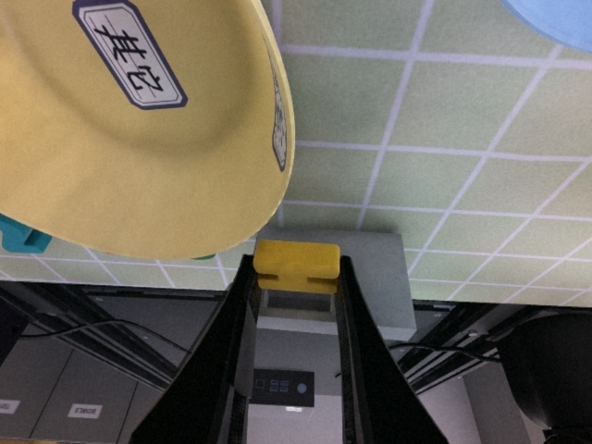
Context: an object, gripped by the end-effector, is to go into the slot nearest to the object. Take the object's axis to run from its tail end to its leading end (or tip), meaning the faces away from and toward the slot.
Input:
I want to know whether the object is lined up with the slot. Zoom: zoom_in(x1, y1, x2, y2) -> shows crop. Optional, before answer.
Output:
zoom_in(210, 210, 330, 330)
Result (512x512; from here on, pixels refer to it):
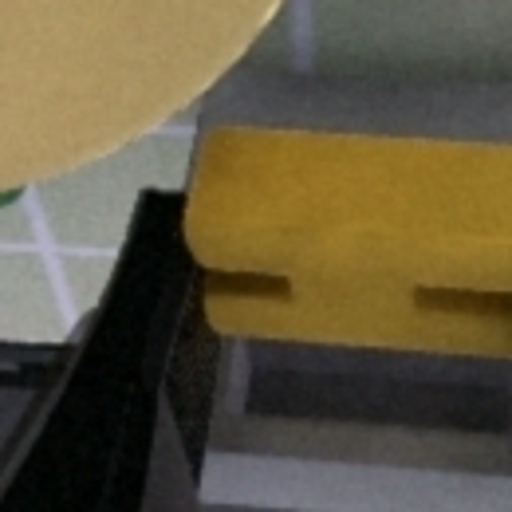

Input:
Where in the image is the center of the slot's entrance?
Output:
[374, 376]

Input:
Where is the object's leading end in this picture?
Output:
[375, 301]

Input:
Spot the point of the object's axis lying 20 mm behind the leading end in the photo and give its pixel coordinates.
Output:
[369, 196]

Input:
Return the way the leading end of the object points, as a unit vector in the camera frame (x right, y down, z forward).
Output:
[0.03, 0.64, 0.76]

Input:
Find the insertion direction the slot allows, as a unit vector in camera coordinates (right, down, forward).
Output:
[0.03, 0.63, 0.78]

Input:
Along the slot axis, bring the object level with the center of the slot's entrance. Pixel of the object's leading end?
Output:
[379, 390]

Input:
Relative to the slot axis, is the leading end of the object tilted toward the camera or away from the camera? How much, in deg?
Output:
Toward, 1.1°

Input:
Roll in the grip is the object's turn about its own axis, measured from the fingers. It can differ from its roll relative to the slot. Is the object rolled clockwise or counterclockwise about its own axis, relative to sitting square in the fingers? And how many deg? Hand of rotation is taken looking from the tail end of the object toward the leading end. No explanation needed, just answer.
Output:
Clockwise, 4.5°

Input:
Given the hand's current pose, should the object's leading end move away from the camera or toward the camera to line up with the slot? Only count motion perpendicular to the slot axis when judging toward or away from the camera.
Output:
Away

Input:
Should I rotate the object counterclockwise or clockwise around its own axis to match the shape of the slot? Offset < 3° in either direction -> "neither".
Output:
neither

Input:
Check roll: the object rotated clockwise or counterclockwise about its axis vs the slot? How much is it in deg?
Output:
Clockwise, 0.5°
